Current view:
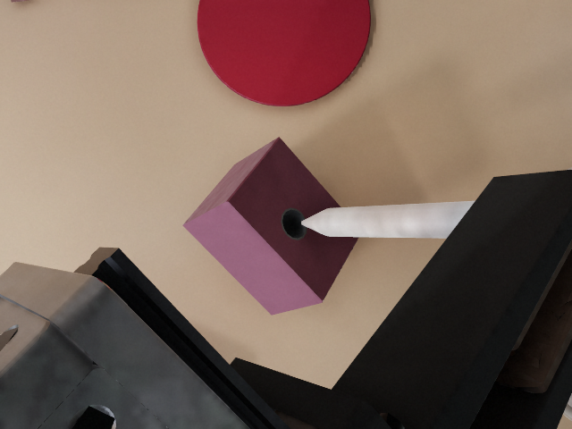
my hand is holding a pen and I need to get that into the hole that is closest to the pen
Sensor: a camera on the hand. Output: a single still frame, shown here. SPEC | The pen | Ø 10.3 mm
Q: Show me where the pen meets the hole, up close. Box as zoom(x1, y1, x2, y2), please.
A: zoom(240, 160, 360, 280)
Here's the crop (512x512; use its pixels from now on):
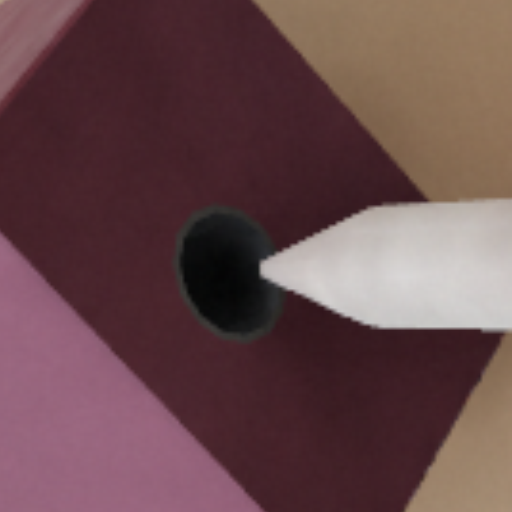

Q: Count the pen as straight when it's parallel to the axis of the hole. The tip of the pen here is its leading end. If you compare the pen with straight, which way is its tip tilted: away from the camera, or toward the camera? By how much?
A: Away from the camera, 9 degrees

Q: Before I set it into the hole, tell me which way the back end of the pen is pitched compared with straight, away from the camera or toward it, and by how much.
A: Toward the camera by 9°

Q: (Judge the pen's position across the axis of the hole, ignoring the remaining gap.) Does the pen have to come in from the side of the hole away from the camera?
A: Yes

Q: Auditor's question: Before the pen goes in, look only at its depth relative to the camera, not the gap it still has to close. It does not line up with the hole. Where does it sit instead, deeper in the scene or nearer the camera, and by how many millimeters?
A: Deeper in the scene, 3.0 mm

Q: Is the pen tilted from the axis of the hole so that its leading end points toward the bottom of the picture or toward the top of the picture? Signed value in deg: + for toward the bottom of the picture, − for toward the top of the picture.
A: -12

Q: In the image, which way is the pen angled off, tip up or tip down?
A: Tip up

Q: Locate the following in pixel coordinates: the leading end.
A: (263, 268)

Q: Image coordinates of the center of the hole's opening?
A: (230, 273)

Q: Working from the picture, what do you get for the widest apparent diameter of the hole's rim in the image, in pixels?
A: 126 px

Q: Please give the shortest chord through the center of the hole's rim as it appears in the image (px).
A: 92 px

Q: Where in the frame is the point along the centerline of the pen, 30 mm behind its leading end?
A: (482, 265)

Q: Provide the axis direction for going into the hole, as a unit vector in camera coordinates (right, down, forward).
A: [-0.61, 0.27, 0.75]

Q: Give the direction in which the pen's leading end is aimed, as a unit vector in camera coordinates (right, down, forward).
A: [-0.56, 0.02, 0.83]

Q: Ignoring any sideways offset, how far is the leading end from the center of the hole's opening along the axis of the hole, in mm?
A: 0.9 mm

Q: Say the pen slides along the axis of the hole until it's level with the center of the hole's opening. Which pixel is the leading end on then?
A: (257, 271)
